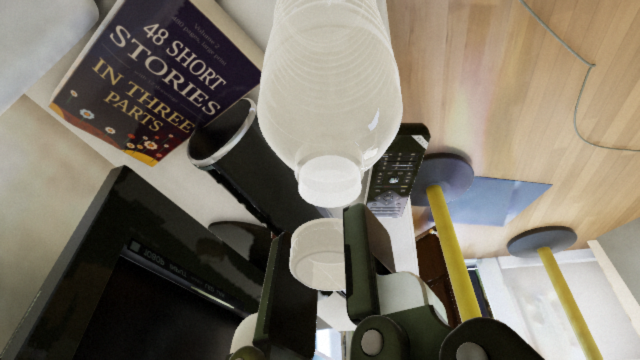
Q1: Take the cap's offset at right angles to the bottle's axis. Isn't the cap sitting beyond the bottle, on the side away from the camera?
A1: Yes

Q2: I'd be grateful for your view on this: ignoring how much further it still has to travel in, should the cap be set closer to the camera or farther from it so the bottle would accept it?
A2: closer

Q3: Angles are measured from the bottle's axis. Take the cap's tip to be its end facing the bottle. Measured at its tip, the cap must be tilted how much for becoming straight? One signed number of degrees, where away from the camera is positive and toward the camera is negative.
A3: -9°

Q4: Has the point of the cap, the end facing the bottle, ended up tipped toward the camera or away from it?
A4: Away from it

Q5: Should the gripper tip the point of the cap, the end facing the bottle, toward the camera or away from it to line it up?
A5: Toward the camera
